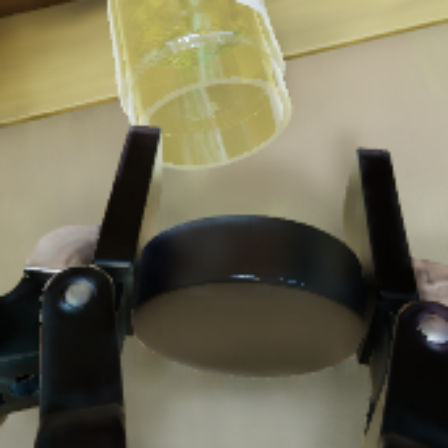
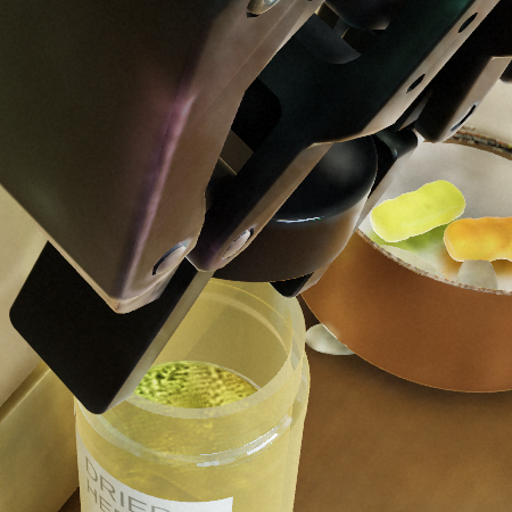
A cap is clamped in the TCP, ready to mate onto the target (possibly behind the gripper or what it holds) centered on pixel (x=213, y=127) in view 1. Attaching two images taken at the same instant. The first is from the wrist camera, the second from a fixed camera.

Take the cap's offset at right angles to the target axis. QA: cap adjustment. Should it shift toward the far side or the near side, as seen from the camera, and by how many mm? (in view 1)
Far side, 2.8 mm
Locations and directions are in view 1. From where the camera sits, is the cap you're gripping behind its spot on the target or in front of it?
In front
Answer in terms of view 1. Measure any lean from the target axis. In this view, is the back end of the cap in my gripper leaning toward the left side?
Yes
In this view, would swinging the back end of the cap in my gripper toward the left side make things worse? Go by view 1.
Yes
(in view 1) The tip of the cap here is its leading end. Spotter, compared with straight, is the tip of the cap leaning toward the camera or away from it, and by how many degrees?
Away from the camera, 8.3°
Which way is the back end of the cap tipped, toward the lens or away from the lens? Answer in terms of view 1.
Toward the lens
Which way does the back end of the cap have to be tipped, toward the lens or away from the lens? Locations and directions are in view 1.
Away from the lens
